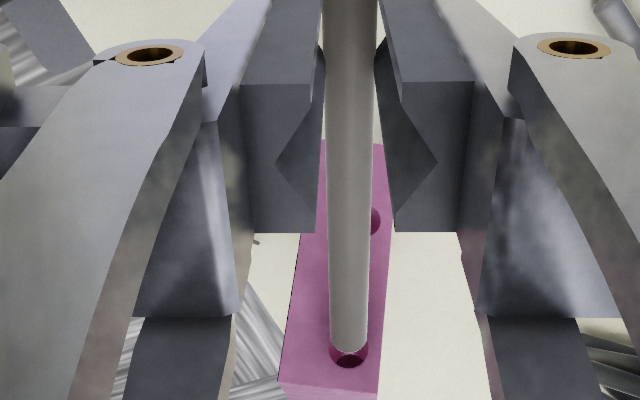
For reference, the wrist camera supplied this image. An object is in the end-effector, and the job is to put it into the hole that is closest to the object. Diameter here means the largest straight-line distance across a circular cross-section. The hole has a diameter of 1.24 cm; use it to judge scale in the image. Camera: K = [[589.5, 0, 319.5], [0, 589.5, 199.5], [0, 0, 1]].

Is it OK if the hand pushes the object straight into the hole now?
Not yet. Tilt the object's rear end 26° down in the image, pivoting on its leading end. Shift the object 0.6 mm down in the image. Then slide it straight in.
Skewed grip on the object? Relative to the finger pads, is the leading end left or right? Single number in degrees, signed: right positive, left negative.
0
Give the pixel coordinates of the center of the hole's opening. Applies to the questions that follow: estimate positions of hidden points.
(348, 347)
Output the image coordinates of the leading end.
(348, 340)
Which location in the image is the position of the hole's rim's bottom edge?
(348, 368)
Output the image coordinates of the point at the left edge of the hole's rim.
(328, 348)
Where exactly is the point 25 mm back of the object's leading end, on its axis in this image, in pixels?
(348, 281)
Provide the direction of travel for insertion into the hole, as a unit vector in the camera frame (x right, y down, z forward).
[0.06, 0.45, 0.89]
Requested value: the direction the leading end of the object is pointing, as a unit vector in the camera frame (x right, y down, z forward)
[0.03, 0.80, 0.61]
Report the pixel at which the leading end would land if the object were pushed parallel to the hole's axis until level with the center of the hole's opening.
(348, 345)
